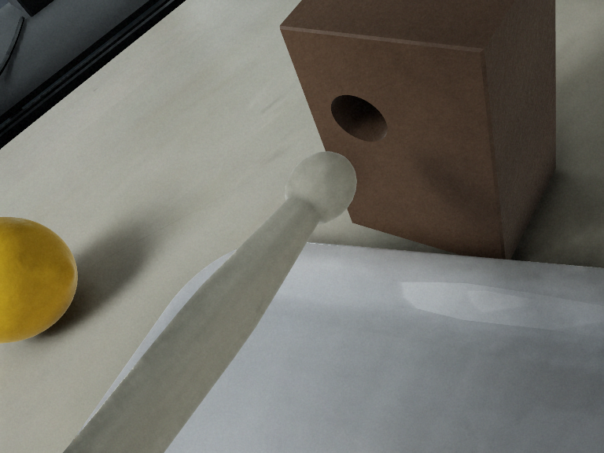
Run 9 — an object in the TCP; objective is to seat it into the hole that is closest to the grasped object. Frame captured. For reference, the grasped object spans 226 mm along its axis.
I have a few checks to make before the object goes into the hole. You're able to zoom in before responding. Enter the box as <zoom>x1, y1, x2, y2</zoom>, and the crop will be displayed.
<zoom>170, 0, 480, 310</zoom>
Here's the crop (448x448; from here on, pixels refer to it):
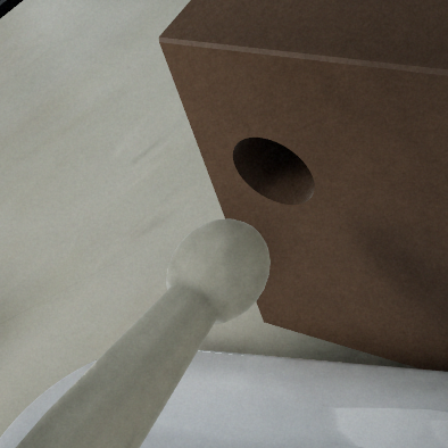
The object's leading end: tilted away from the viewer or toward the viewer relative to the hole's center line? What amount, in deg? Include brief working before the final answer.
Leading end at [249, 232]
30 mm back along its center line: [144, 366]
If it were straight, that would be at [149, 374]
The difference has a component of 2.8 px toward the viewer
At about 2.47 px/mm, that's 2.8 / 2.47 = 1.1 mm
Its rear end leans asin(1.1 / 30) = 2° that way, so its leading end points away from the viewer
So: Away, 2°
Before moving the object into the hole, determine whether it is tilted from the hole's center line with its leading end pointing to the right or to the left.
Right
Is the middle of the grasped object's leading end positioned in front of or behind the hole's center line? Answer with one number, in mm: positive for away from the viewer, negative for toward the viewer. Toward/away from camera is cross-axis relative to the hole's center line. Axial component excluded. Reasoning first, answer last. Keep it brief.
Leading end at [249, 232], hole at [273, 172]
Gap along the axis ≈ 14.9 mm
Pushed straight in, it lands at [292, 170]
Its miss has a component of 12.5 px toward the viewer
Scale that way ≈ 3.52 px/mm
Offset = 12.5 / 3.52 = 3.6 mm
So: -3.6
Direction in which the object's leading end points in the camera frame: [0.54, -0.71, 0.46]
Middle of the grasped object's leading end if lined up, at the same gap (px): [229, 232]
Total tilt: 3°
